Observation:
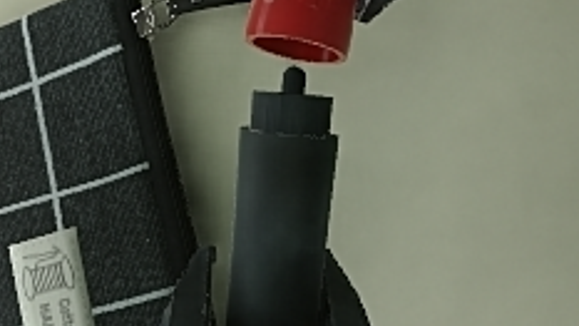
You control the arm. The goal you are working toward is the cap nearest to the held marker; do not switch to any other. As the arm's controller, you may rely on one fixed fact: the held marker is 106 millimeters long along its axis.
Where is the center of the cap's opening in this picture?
[295, 49]

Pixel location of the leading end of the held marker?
[295, 65]

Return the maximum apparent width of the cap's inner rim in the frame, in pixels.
89 px

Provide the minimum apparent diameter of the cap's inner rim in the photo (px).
19 px

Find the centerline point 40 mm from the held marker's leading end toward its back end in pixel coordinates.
[276, 271]

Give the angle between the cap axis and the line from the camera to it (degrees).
78°

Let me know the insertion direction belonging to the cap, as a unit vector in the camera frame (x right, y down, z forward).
[0.19, -0.98, -0.02]

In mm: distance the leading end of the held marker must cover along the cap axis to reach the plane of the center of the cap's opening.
2.8 mm

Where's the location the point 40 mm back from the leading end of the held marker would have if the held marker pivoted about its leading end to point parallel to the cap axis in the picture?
[254, 276]

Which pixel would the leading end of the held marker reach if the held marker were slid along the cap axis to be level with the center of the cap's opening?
[298, 50]

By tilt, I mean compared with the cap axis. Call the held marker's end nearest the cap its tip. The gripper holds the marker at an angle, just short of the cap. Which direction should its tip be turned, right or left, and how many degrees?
Right, 6 degrees

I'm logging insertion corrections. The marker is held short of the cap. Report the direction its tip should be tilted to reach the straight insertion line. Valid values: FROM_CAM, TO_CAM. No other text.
FROM_CAM

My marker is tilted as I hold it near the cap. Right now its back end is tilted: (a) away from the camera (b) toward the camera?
a
